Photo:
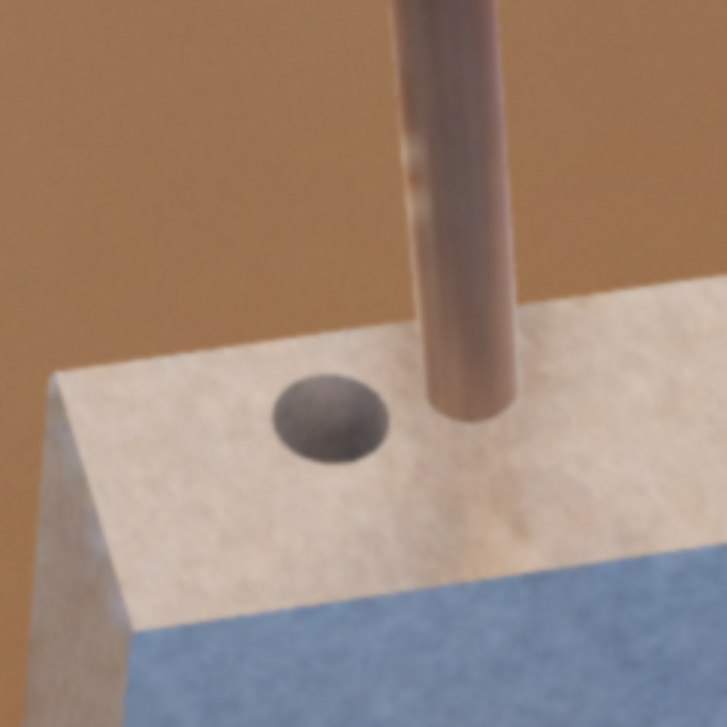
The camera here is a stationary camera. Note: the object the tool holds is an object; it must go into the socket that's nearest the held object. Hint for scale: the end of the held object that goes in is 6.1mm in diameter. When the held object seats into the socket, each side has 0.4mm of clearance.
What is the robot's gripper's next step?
Tilt the object's back end 7.8° right and 4.5° towards the camera, pivoting on its leading end. Move the object 8 mm left and 1 mm away from the camera. Then slide it straight in.
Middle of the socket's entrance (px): (331, 419)
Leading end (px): (473, 401)
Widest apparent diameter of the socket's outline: 118 px
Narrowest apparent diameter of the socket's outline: 89 px
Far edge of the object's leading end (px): (477, 367)
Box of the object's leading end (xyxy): [424, 367, 521, 435]
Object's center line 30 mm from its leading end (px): (444, 22)
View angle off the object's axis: 45.8°
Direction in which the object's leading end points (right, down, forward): [0.06, 0.72, 0.69]
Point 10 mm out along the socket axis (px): (342, 307)
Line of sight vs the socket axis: 40.7°
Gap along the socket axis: 4 mm
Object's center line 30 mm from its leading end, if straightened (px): (513, 55)
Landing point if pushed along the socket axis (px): (467, 450)
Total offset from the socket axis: 8 mm
